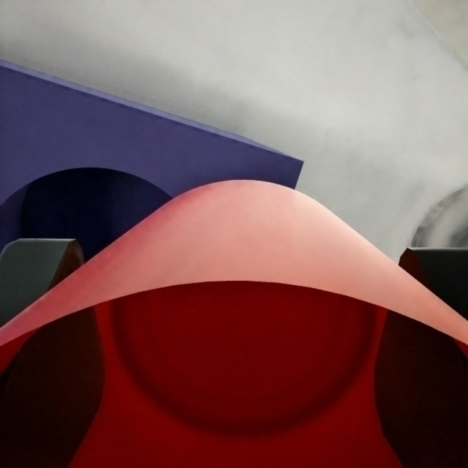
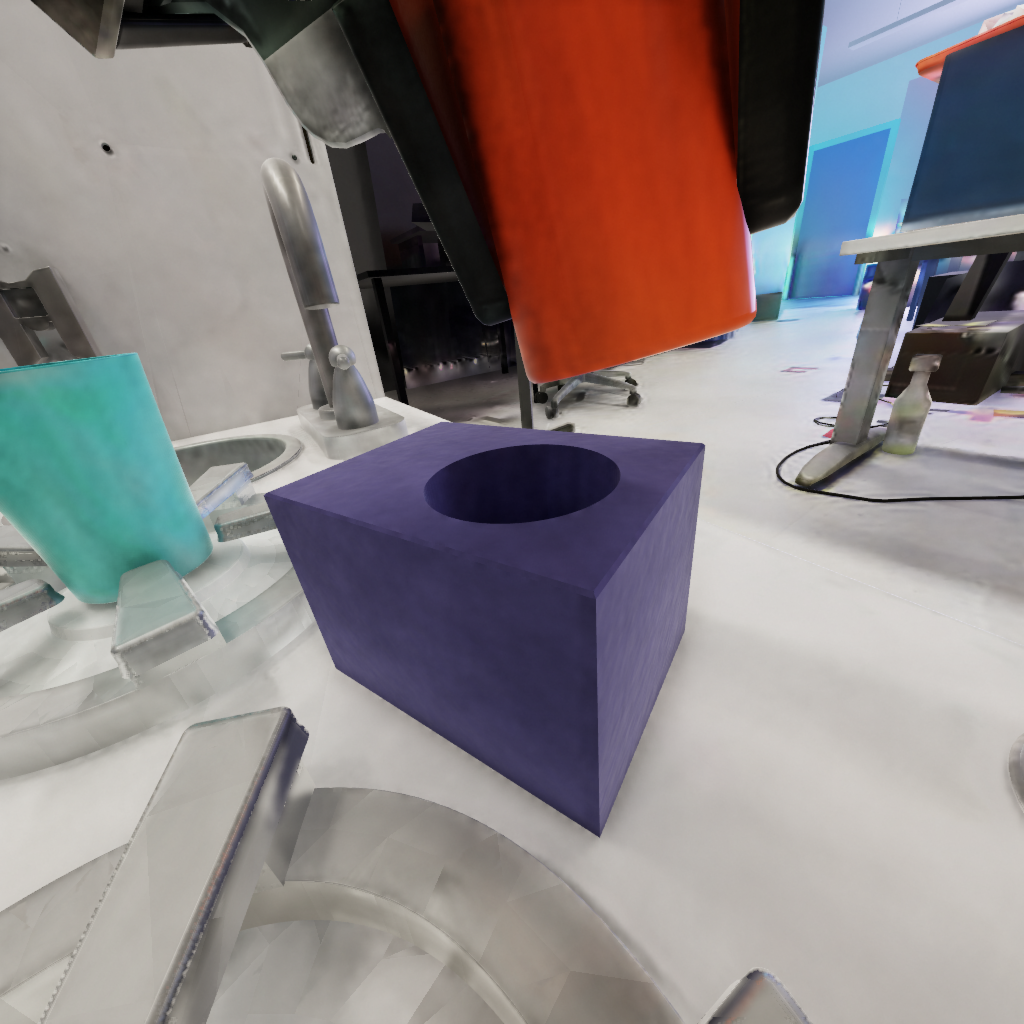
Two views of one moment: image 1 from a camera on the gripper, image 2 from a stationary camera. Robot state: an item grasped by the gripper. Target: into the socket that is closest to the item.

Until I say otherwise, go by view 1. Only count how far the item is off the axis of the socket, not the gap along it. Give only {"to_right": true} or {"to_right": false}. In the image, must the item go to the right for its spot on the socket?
{"to_right": false}
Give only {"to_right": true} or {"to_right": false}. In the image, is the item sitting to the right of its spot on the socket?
{"to_right": true}
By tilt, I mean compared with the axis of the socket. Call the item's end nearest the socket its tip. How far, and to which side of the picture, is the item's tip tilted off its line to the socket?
11° to the right
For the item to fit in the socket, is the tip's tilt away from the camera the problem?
Yes
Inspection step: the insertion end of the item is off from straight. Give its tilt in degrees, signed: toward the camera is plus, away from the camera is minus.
-7°
